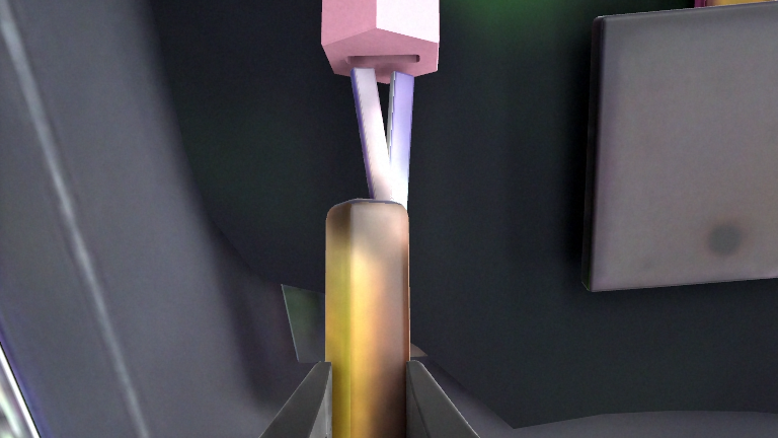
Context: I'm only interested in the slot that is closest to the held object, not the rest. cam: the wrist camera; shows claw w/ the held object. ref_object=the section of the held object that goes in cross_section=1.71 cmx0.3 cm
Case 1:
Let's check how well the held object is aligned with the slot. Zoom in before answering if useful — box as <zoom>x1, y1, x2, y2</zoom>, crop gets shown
<zoom>270, 0, 600, 330</zoom>
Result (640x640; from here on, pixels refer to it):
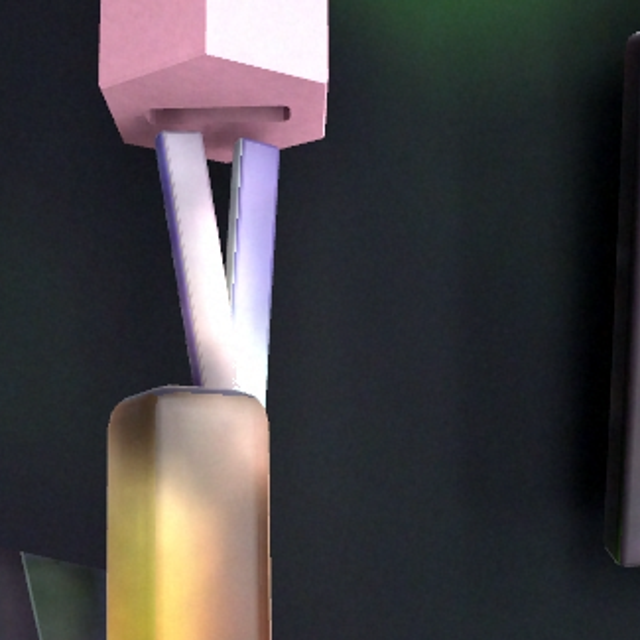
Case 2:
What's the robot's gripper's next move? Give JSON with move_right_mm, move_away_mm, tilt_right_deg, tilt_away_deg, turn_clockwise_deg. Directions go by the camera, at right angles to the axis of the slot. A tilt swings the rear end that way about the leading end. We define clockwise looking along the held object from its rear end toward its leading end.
{"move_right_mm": -0.1, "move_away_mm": -0.4, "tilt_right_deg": 0, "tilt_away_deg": -1, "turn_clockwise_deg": -30}
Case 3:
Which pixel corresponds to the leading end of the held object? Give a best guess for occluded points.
(218, 135)
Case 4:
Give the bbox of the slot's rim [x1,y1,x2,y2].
[143, 105, 290, 124]
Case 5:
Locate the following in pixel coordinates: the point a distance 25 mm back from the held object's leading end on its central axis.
(218, 325)
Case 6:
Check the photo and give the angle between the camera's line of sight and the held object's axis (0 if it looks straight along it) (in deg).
67.0
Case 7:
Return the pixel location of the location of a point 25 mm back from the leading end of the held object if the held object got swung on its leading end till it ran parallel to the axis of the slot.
(217, 324)
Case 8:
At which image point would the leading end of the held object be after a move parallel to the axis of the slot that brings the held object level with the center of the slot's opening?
(219, 116)
